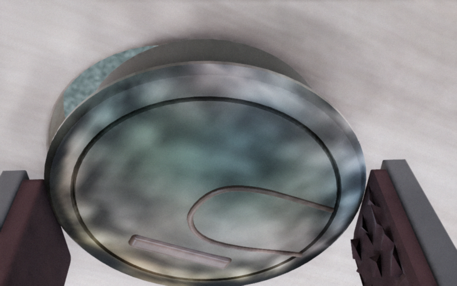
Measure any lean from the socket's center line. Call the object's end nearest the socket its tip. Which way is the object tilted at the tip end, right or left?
Right
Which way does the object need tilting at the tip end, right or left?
Left
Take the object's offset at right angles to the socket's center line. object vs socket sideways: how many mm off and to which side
7.1 mm, right
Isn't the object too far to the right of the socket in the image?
Yes
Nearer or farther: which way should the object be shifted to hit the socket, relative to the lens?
Farther
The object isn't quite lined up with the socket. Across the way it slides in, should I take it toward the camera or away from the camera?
away
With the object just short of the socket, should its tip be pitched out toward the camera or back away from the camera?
Back away from the camera
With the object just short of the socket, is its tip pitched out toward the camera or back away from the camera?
Out toward the camera
